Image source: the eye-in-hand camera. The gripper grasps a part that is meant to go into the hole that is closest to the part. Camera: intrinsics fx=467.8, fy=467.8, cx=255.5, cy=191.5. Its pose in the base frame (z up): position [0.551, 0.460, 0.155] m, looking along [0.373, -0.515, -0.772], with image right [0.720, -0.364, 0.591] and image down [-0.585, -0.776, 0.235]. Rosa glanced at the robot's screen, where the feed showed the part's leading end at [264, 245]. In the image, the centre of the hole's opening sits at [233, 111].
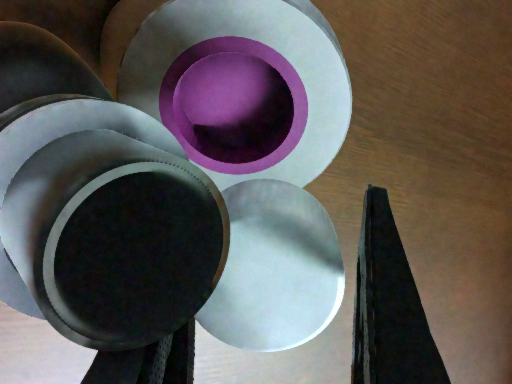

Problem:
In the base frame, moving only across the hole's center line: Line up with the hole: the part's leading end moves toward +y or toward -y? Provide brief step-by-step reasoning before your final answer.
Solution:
Move to the right ≈ -11.1 mm, along [0.65, -0.47, 0.60]
Move away from the viewer ≈ -12.8 mm, along [-0.35, -0.88, -0.32]
y: -11.1 × -0.47 + -12.8 × -0.88 = 16.5 mm
Answer: +y

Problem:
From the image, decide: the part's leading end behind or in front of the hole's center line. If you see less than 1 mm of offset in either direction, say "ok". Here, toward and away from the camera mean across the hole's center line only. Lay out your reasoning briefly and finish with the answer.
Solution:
Leading end at [264, 245], hole at [233, 111]
Gap along the axis ≈ 35.1 mm
Pushed straight in, it lands at [269, 159]
Its miss has a component of 43.1 px away from the viewer
Scale that way ≈ 3.37 px/mm
Offset = 43.1 / 3.37 = 12.8 mm
Answer: behind

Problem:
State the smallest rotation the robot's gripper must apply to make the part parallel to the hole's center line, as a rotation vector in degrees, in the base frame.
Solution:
[10, -6, 9]

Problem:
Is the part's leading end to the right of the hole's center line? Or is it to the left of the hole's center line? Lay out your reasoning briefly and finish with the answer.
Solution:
Leading end at [264, 245], hole at [233, 111]
Gap along the axis ≈ 35.1 mm
Pushed straight in, it lands at [269, 159]
Its miss has a component of 42.0 px to the right
Scale that way ≈ 3.8 px/mm
Offset = 42.0 / 3.8 = 11.1 mm
Answer: right

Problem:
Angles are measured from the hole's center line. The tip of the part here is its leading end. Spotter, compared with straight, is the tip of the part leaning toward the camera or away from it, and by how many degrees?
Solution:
Away from the camera, 14°

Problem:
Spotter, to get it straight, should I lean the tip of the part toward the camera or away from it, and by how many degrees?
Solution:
Toward the camera, 14°

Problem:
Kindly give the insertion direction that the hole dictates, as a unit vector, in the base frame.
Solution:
[0.68, 0.00, -0.74]

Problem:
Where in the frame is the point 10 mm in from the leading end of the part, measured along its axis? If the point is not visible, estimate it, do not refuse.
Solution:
[263, 269]

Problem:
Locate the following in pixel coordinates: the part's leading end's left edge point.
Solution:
[193, 236]

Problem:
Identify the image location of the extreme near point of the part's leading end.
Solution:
[275, 178]

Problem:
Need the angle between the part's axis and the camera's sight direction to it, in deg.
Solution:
27

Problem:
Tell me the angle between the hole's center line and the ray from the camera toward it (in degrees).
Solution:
26

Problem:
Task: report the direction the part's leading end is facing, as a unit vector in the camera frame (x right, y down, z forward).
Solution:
[0.04, -0.35, 0.93]
